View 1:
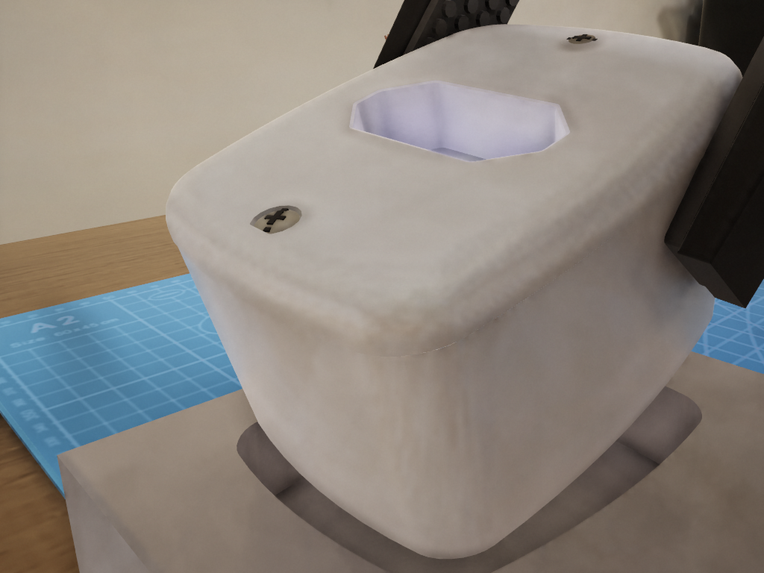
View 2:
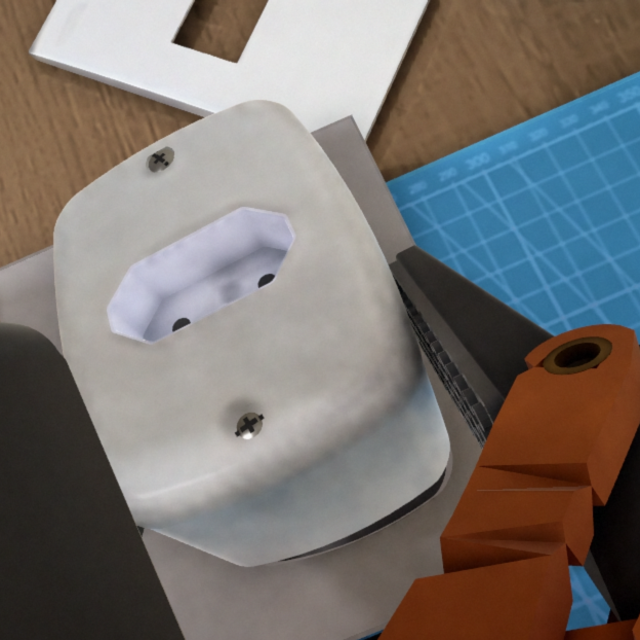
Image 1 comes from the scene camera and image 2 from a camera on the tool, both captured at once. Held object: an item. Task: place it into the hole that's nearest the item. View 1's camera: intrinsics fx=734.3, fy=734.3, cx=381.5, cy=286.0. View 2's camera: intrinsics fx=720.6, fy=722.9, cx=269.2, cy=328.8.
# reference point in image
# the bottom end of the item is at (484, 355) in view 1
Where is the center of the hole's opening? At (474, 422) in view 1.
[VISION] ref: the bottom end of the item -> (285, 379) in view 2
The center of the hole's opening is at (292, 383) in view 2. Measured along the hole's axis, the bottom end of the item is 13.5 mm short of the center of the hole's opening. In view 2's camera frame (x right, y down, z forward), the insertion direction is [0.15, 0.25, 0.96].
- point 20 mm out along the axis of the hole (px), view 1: (476, 324)
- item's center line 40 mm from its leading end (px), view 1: (456, 160)
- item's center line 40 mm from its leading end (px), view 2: (215, 293)
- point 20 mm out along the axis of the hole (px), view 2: (282, 367)
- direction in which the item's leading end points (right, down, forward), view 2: [0.35, 0.46, 0.81]
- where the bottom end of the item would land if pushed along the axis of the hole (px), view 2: (292, 389)
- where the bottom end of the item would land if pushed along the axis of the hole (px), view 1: (482, 420)
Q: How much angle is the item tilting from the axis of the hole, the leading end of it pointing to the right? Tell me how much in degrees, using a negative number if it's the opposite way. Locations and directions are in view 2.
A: 13
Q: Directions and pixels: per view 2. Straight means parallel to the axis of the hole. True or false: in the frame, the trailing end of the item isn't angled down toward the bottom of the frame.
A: True
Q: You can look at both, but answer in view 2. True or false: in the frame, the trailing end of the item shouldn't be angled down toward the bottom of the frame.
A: False
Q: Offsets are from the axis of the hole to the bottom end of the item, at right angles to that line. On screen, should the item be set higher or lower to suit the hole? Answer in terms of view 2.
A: higher
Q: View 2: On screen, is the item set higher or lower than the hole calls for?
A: lower
